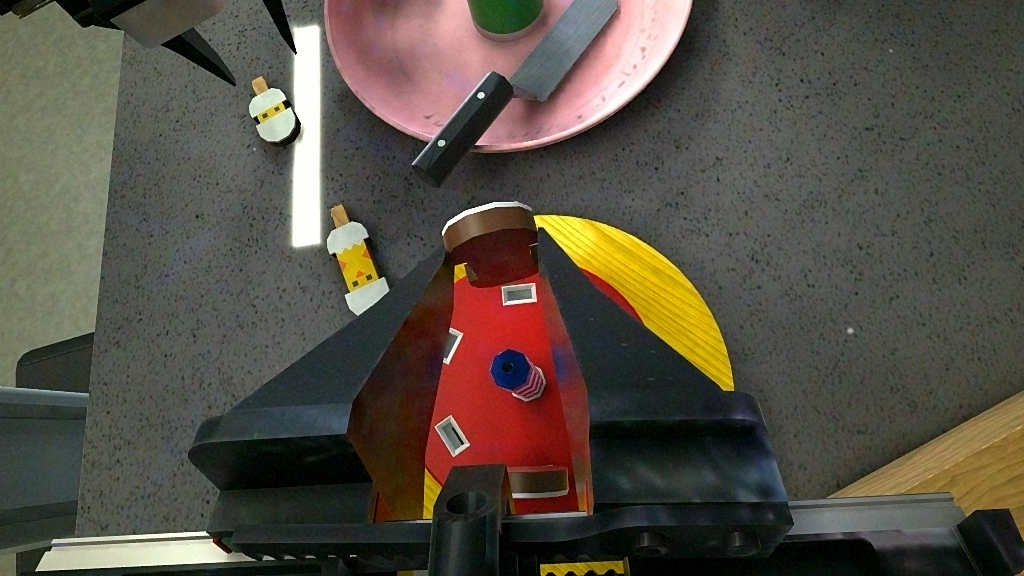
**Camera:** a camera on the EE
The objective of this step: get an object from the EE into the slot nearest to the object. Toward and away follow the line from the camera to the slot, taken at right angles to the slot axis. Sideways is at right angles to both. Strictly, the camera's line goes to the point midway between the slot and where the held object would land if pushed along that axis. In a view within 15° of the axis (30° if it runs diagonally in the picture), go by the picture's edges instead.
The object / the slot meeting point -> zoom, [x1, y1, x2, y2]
[480, 240, 580, 340]
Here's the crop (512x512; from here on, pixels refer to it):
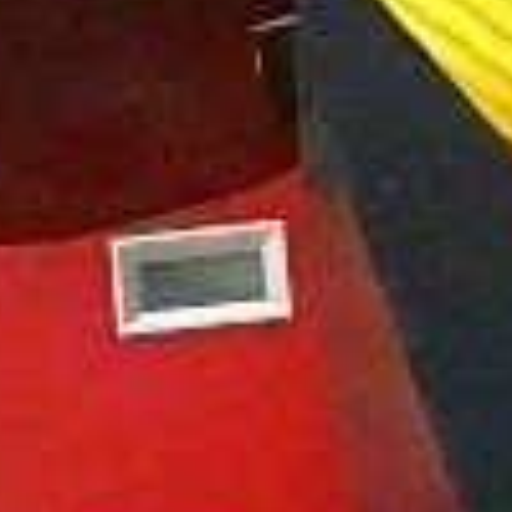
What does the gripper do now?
Turn the object 9° clockwise, as seen from its top. Then guide it straight in.
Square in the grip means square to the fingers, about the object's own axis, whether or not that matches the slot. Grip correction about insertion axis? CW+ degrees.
+11°
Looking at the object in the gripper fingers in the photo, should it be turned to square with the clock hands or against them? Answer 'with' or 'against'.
with
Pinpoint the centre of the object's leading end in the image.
[171, 216]
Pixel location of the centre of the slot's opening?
[200, 277]
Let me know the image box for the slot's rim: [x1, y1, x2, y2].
[124, 234, 276, 320]
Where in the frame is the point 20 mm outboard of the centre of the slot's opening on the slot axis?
[169, 212]
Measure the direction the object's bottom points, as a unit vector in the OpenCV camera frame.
[0.11, 0.22, 0.97]
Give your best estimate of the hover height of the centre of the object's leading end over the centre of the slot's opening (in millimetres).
17.6 mm
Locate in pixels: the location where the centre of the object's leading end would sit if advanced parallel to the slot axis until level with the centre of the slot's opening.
[198, 273]
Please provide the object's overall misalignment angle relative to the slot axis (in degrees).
2°
